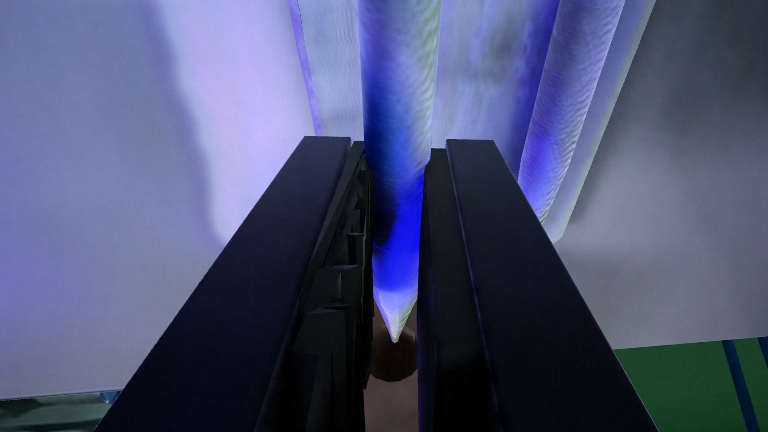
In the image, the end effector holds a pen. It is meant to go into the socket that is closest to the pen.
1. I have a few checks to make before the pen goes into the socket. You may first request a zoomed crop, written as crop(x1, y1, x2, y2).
crop(340, 250, 520, 430)
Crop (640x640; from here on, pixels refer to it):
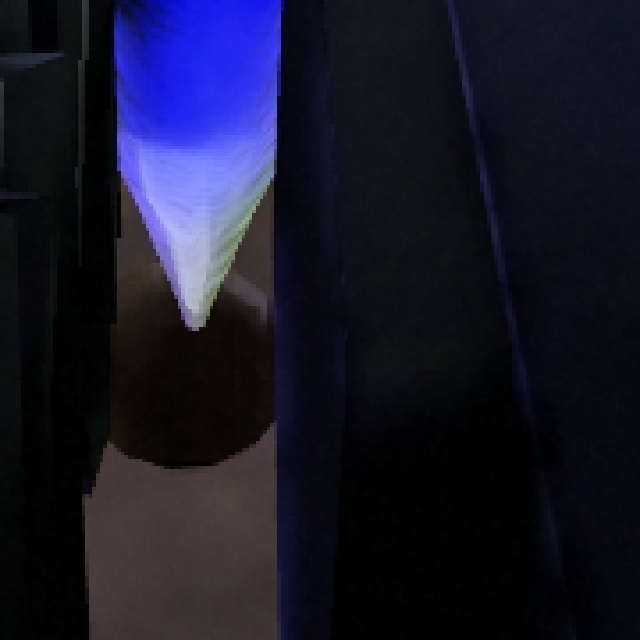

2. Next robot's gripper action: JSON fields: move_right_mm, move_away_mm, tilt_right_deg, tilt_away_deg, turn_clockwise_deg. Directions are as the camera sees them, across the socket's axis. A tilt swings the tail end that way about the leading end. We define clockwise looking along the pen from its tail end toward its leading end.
{"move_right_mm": -0.8, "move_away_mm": 1.8, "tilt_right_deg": -1, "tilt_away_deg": 0, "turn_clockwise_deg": 0}

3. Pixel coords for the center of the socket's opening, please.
(182, 361)

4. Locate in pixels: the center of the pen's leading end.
(195, 319)

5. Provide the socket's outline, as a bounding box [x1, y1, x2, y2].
[71, 261, 292, 467]

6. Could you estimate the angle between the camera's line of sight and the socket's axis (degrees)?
24

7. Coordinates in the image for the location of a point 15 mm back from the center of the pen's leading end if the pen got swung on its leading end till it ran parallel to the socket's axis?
(192, 186)

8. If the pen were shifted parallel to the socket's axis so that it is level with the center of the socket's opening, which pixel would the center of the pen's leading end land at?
(197, 388)
